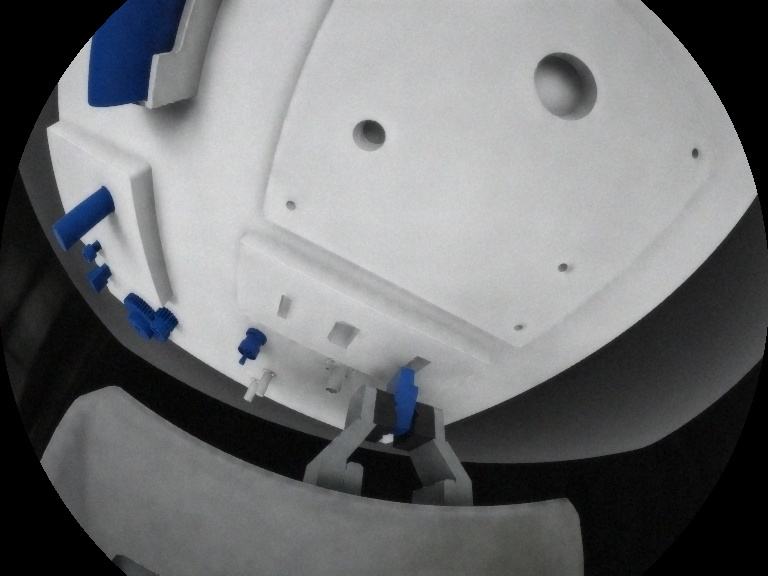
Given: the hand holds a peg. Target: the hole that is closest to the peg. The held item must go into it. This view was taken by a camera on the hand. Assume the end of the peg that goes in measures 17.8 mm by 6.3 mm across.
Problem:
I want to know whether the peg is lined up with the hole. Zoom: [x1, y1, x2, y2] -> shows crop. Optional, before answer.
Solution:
[350, 350, 470, 470]
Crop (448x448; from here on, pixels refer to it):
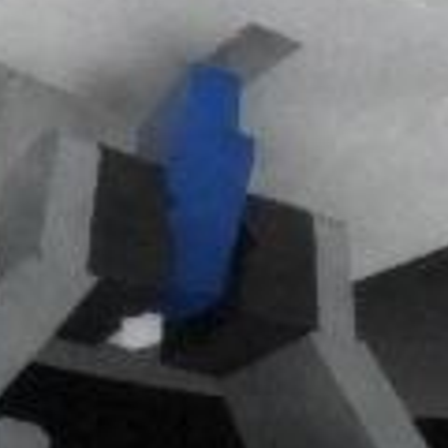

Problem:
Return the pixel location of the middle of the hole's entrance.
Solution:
x=234, y=66

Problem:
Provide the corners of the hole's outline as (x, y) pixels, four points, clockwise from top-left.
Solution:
x=170, y=84, x=251, y=22, x=305, y=45, x=220, y=104

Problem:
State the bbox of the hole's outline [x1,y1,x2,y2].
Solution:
[170, 22, 305, 104]

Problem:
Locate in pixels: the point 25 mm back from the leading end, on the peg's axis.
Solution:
x=168, y=292

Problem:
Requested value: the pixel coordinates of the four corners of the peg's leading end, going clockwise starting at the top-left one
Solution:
x=192, y=61, x=242, y=76, x=182, y=141, x=137, y=128

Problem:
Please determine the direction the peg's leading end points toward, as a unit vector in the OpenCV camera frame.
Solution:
[0.12, -0.63, 0.77]

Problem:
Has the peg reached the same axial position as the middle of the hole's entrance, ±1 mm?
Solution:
no

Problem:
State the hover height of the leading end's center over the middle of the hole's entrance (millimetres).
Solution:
7.5 mm

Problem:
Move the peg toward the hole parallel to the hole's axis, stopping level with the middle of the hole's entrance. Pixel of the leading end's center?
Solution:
x=197, y=52

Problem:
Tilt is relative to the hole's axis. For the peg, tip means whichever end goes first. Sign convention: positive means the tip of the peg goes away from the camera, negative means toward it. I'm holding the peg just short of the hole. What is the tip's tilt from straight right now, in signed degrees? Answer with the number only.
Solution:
4

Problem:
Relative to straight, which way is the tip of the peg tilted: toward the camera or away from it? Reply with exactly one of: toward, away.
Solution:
away

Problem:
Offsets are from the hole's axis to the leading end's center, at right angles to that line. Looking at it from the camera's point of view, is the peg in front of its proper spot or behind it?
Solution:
front

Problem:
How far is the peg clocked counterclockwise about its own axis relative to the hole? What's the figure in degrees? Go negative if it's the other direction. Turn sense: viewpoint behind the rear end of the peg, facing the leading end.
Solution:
6

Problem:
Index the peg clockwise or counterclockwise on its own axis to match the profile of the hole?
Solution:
clockwise

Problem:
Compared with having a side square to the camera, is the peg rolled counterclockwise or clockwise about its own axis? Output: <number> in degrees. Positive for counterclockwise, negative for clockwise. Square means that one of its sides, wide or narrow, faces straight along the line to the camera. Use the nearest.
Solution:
-20

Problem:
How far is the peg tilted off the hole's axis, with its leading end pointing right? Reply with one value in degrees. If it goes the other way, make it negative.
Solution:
-5

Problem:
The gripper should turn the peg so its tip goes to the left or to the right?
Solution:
So the tip goes to the right.

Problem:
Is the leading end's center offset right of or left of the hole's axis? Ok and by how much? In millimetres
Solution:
left, 5.0 mm

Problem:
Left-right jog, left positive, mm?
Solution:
-5.0 mm
